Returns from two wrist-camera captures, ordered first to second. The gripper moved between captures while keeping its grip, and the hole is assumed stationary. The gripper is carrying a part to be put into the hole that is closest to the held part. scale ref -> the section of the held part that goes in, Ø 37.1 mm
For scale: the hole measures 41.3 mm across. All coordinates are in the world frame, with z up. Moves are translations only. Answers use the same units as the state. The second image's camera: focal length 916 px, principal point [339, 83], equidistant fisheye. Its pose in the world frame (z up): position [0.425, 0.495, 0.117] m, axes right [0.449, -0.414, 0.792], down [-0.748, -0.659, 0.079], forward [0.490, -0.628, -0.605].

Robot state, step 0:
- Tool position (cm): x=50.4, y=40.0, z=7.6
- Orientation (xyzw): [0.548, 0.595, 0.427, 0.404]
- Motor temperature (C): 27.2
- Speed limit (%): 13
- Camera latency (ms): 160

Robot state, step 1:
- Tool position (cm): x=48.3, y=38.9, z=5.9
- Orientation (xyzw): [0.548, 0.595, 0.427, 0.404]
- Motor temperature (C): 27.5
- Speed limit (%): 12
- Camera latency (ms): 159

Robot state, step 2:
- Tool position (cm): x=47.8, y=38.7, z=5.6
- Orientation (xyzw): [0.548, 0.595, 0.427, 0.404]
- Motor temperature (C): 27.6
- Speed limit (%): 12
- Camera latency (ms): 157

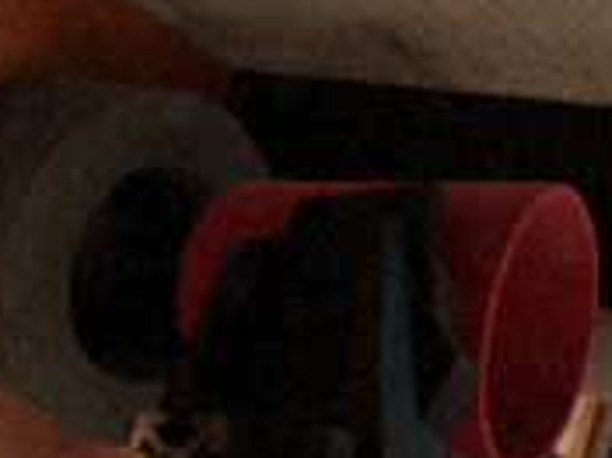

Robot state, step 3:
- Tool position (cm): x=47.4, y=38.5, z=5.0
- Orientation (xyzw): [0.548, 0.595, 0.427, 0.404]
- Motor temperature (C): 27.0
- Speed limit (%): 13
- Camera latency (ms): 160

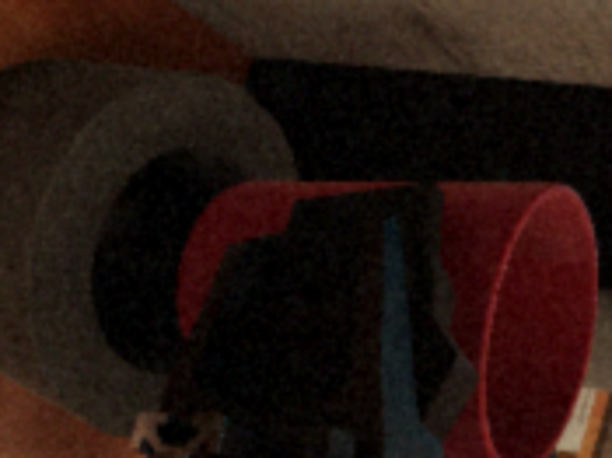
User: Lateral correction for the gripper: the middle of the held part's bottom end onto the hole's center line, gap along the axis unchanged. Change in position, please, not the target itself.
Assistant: x=-0.1, y=0.2, z=0.0
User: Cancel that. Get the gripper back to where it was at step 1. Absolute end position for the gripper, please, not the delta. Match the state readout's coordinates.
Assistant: x=48.3, y=38.9, z=5.9
